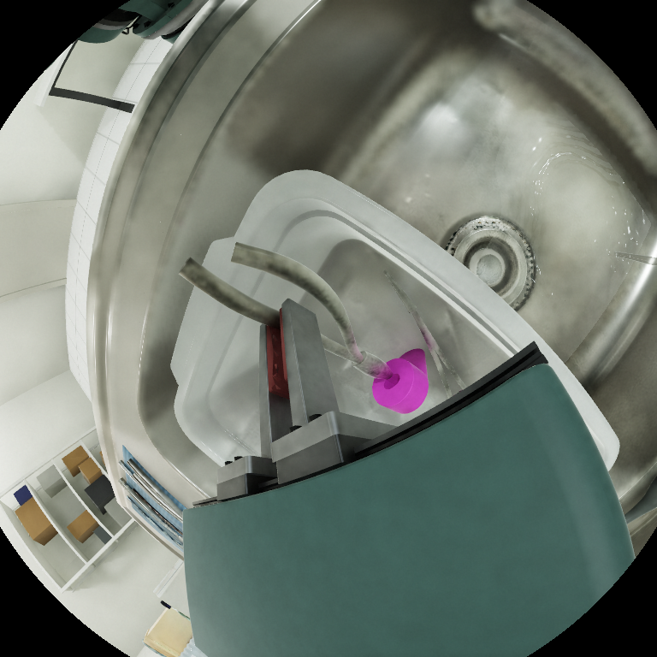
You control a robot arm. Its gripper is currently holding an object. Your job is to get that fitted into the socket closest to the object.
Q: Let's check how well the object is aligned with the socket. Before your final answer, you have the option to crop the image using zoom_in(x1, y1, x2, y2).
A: zoom_in(330, 320, 430, 420)
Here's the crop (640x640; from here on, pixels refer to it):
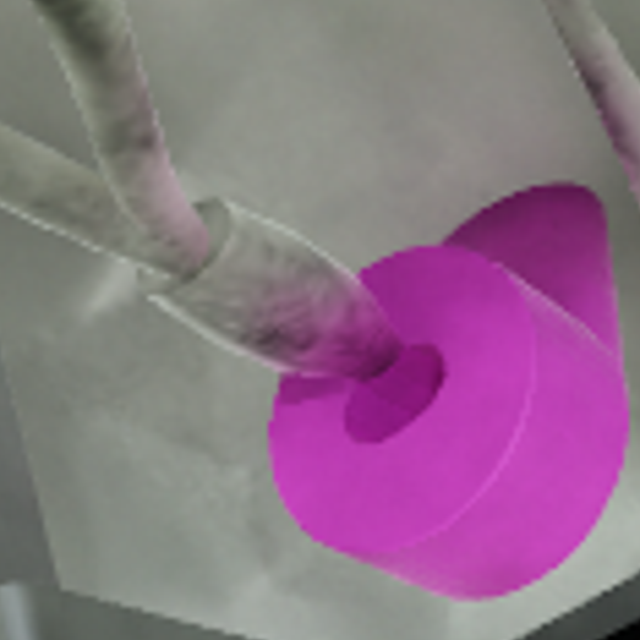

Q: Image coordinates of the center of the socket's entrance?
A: (393, 394)

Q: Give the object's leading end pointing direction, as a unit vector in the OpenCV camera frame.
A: [0.69, 0.42, 0.58]

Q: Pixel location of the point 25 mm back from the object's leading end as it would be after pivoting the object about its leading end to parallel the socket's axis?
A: (227, 268)

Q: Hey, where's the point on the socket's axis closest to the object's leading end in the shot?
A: (387, 390)

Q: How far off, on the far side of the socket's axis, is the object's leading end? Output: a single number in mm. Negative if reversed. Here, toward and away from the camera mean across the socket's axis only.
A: 4

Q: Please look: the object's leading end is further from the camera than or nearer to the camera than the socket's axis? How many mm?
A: Further, 4 mm

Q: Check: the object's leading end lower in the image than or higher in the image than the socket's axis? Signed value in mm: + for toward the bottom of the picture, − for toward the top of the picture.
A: -3

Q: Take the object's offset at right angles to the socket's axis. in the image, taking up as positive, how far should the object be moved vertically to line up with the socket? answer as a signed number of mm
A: -3 mm

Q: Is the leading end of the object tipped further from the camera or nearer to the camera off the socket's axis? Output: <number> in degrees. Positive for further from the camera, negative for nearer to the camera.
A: 6
